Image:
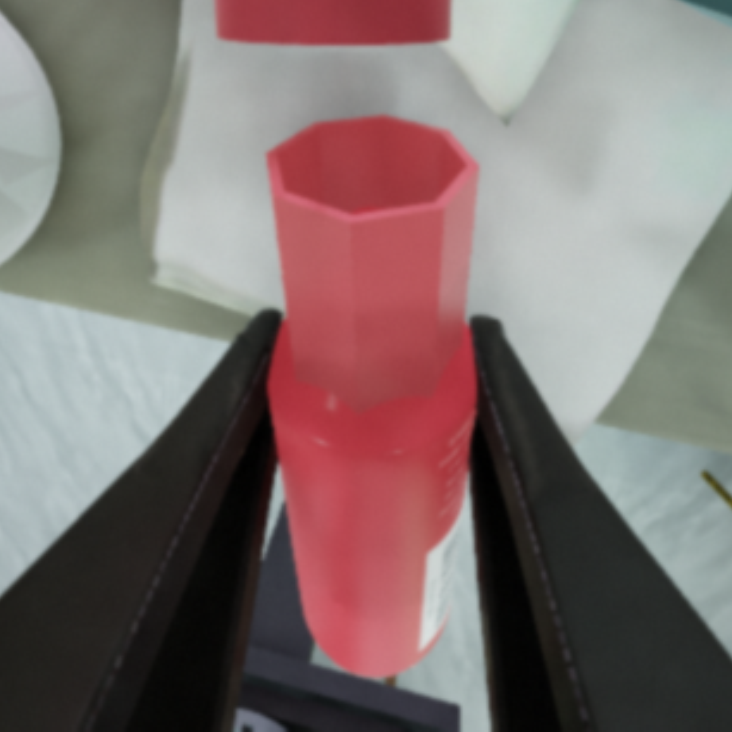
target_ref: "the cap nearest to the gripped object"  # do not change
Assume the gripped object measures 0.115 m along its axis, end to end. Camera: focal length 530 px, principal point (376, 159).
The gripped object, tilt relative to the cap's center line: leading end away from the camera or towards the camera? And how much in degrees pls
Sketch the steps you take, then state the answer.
Leading end at (369, 159)
50 mm back along its center line: (374, 403)
If it were straight, that would be at (368, 461)
The difference has a component of 51.3 px away from the camera
At about 4.59 px/mm, that's 51.3 / 4.59 = 11.2 mm
Its back end leans asin(11.2 / 50) = 13° that way, so its leading end points towards the camera
=> towards, 13°
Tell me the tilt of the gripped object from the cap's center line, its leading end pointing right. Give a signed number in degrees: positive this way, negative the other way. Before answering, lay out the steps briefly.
Leading end at (369, 159)
50 mm back along its center line: (374, 403)
If it were straight, that would be at (368, 461)
The difference has a component of 7.8 px right
At about 5.93 px/mm, that's 7.8 / 5.93 = 1.3 mm
Its back end leans asin(1.3 / 50) = 1° that way, so its leading end points left
=> -1
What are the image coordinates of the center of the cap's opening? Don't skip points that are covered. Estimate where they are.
(335, 36)
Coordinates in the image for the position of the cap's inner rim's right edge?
(442, 37)
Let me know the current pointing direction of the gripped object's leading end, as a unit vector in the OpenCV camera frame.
[-0.01, -0.87, -0.49]
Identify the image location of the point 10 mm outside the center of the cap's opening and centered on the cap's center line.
(336, 103)
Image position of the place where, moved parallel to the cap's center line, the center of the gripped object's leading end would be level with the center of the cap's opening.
(370, 43)
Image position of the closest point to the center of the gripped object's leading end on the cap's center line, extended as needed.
(336, 135)
